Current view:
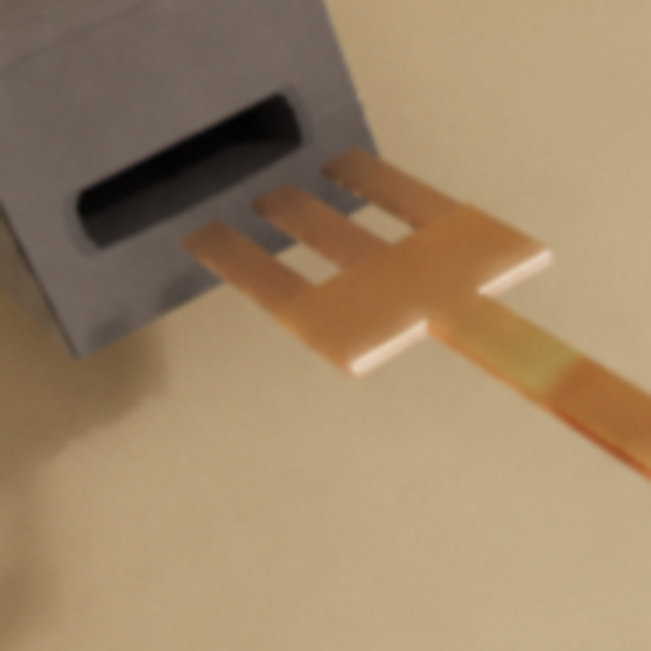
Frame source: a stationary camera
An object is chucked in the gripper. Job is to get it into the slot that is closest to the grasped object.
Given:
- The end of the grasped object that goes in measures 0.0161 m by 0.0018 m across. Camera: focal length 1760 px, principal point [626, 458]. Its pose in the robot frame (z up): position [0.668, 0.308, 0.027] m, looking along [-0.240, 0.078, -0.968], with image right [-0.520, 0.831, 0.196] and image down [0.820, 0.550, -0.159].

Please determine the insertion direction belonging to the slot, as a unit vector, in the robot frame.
[-0.18, -0.62, -0.76]
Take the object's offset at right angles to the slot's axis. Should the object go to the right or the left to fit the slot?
It should go to the left.
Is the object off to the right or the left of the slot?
It's off to the right.
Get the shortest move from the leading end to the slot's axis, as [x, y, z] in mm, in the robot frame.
[1.5, 0.1, -0.5]
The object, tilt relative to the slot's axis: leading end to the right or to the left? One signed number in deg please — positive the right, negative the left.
-1
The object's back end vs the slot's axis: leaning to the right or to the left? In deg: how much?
1° right
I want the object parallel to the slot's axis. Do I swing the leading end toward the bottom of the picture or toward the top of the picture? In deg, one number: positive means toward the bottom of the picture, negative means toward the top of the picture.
0
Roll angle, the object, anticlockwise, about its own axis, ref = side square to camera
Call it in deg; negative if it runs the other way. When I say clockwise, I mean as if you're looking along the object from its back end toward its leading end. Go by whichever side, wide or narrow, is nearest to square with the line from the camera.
-34
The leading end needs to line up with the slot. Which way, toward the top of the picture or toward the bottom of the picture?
Down
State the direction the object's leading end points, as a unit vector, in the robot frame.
[-0.17, -0.63, -0.76]
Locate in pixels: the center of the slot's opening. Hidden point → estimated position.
[192, 171]
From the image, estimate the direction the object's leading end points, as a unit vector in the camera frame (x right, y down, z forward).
[-0.58, -0.36, 0.73]
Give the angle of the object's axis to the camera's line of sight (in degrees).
29
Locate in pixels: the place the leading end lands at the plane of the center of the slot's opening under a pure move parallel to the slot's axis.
[201, 153]
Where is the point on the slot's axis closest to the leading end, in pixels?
[260, 215]
